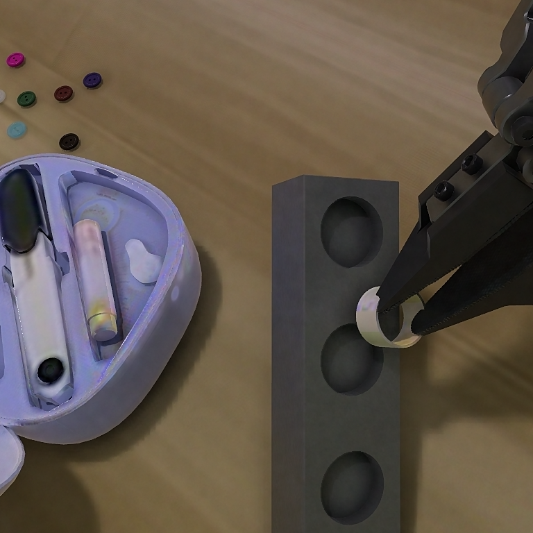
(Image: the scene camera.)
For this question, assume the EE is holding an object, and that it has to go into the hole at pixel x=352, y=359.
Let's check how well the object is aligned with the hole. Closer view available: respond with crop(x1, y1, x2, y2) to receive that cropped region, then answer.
crop(260, 150, 520, 410)
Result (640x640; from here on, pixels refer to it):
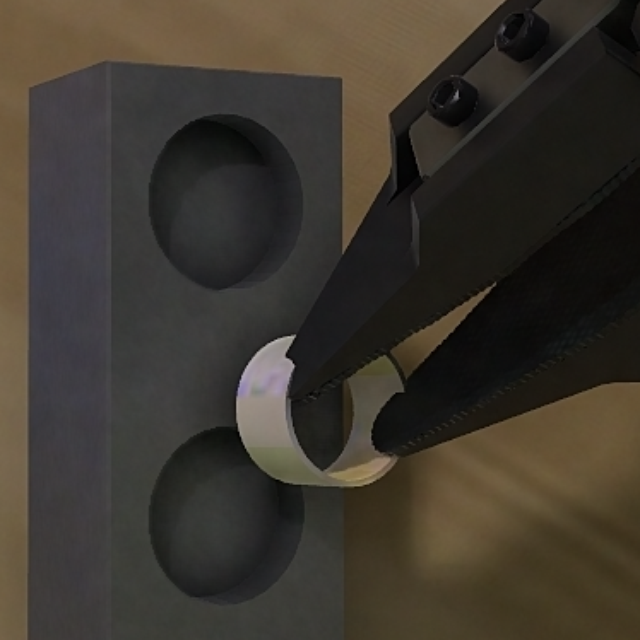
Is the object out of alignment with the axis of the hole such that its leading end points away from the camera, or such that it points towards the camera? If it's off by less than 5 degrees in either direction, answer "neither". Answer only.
neither
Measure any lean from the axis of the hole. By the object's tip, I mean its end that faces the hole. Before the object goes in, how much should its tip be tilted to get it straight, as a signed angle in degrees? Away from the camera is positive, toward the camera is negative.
+2.1°
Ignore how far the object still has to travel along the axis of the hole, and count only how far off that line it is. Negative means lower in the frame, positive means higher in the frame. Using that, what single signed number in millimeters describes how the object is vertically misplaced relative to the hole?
+15.3 mm
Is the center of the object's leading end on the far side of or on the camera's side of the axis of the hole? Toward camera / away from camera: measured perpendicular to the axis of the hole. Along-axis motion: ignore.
far side
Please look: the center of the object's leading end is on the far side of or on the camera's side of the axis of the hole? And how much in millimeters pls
far side, 5.2 mm
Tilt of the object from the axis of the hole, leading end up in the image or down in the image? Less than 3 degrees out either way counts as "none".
down
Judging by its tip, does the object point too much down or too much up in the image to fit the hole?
down
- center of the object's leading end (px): [298, 409]
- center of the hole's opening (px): [228, 515]
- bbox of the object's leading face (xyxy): [236, 336, 358, 484]
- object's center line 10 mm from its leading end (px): [345, 408]
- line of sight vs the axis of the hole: 31.2 degrees
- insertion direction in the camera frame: [-0.38, 0.02, 0.92]
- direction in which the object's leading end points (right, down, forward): [-0.43, 0.08, 0.90]
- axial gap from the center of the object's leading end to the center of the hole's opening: 5.0 mm
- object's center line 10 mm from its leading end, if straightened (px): [342, 413]
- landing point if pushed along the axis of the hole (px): [278, 407]
